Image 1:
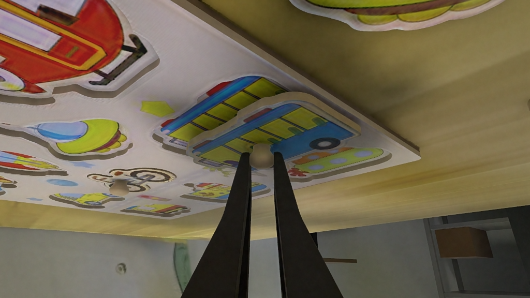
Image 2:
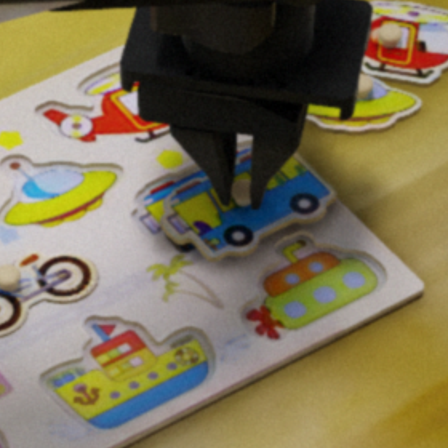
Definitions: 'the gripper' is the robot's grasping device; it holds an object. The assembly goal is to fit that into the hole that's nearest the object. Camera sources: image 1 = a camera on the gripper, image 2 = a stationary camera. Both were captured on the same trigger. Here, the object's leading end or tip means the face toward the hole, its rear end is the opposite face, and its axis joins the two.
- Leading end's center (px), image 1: (262, 141)
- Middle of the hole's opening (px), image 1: (231, 131)
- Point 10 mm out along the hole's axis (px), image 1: (230, 152)
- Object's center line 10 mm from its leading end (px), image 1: (262, 161)
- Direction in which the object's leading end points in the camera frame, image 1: [0.00, -0.92, 0.39]
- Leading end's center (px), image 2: (243, 206)
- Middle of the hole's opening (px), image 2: (216, 197)
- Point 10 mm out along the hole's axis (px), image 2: (216, 183)
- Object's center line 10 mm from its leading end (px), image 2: (244, 192)
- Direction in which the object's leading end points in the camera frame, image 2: [0.05, 0.70, 0.71]
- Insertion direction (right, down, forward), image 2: [0.05, 0.70, 0.72]
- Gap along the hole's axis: 0.0024 m
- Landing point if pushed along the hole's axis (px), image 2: (243, 210)
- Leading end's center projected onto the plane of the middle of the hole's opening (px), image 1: (262, 136)

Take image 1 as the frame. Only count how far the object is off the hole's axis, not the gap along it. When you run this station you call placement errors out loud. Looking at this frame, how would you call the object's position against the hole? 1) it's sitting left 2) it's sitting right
2

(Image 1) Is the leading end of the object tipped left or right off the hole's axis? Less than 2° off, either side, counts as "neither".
neither

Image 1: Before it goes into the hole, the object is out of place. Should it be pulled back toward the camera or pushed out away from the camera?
Pulled back

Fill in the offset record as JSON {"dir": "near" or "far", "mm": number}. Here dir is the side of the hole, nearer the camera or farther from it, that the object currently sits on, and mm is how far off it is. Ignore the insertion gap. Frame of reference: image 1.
{"dir": "far", "mm": 4.4}

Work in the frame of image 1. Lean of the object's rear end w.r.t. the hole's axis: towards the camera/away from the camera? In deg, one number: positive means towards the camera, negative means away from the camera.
0

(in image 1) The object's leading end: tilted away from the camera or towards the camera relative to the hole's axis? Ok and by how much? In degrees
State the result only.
0°
